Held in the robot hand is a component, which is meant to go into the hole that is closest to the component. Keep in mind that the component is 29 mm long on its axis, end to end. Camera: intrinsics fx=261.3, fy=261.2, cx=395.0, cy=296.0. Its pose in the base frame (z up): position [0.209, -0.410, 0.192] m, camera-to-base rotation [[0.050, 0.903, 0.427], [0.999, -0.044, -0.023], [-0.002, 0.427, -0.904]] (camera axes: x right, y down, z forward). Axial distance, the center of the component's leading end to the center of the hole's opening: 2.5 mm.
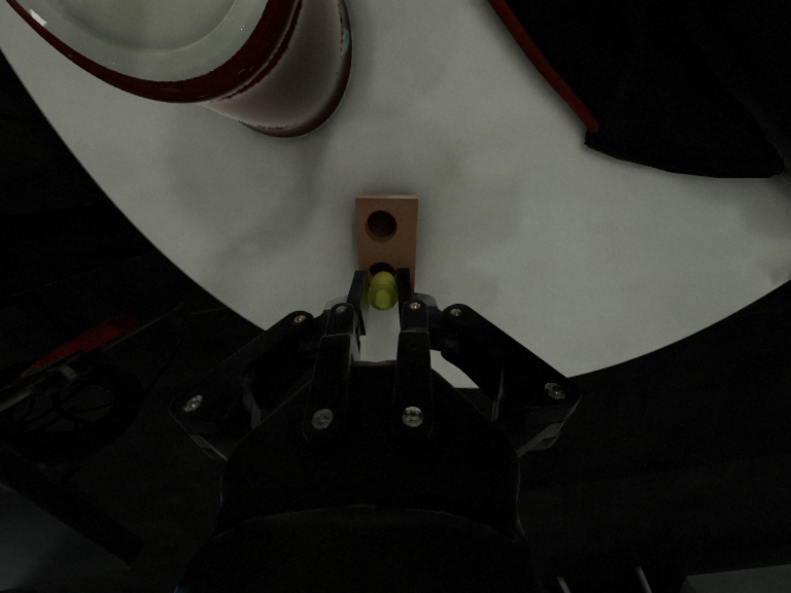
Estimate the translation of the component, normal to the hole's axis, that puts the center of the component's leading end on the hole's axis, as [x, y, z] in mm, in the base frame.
[-3.1, -1.4, 0.0]
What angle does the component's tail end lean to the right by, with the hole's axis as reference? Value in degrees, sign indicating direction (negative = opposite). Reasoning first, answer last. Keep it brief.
Leading end at (383, 281)
20 mm back along its center line: (382, 294)
If it were straight, that would be at (382, 294)
The difference has a component of 0.3 px to the right
At about 1.64 px/mm, that's 0.3 / 1.64 = 0.2 mm
Its tail end leans asin(0.2 / 20) = 1° that way, so its leading end points to the left
Final answer: 1
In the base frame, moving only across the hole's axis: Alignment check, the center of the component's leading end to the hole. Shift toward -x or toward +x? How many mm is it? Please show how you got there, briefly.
Move to the right ≈ -2.0 mm, along [0.19, 0.98, 0.00]
Move away from the viewer ≈ -2.8 mm, along [0.98, -0.19, 0.00]
x: -2.0 × 0.19 + -2.8 × 0.98 = -3.1 mm
Final answer: -x, 3.1 mm
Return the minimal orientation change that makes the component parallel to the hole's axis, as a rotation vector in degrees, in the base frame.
[0, -1, 0]
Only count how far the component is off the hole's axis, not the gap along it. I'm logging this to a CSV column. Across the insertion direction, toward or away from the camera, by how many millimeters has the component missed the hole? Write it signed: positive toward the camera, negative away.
-2.8
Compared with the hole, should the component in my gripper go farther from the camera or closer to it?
It should go closer to the camera.
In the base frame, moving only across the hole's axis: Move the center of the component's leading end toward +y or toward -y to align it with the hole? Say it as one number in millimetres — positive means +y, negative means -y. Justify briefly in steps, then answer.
Move to the right ≈ -2.0 mm, along [0.19, 0.98, 0.00]
Move away from the viewer ≈ -2.8 mm, along [0.98, -0.19, 0.00]
y: -2.0 × 0.98 + -2.8 × -0.19 = -1.4 mm
Final answer: -1.4
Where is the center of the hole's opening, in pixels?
(381, 276)
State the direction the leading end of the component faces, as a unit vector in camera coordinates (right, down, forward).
[-0.01, -0.44, 0.90]
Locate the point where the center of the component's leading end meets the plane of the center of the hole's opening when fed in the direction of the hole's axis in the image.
(384, 280)
